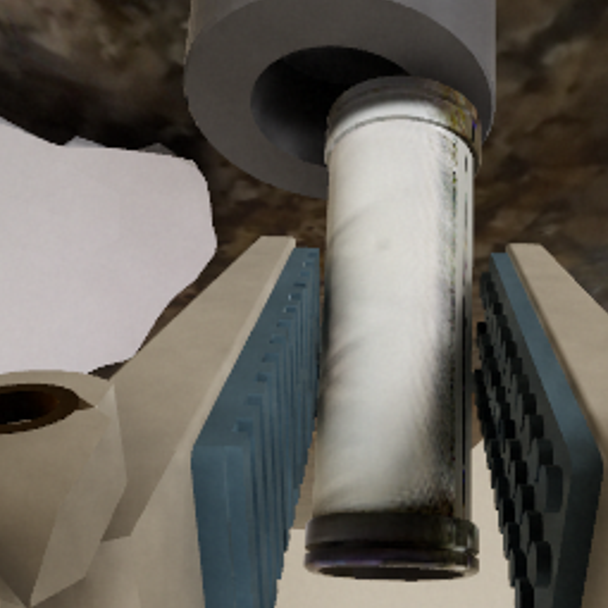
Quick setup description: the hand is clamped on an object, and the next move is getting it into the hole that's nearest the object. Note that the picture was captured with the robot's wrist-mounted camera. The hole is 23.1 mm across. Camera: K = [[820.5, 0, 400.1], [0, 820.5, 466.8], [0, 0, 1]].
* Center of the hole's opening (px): [340, 114]
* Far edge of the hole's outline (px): [341, 169]
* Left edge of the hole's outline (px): [250, 108]
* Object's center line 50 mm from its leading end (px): [394, 500]
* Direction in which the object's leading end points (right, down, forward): [0.02, -0.97, 0.23]
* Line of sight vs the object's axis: 54 deg
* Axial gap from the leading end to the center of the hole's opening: 0.3 mm
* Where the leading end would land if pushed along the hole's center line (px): [403, 124]
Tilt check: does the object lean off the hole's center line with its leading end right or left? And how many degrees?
Left, 1 deg
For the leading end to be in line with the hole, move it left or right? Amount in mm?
Left, 8.3 mm
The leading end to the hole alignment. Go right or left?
Left
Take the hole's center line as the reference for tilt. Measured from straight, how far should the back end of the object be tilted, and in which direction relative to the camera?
2°, toward the camera
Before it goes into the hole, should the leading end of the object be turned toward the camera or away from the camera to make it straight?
away
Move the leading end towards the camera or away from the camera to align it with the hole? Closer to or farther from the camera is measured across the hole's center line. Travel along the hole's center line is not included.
Towards
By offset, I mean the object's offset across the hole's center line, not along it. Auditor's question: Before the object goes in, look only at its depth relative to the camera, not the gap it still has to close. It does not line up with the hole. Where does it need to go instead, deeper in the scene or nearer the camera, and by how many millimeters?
Nearer the camera, 1.1 mm
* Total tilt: 2 deg
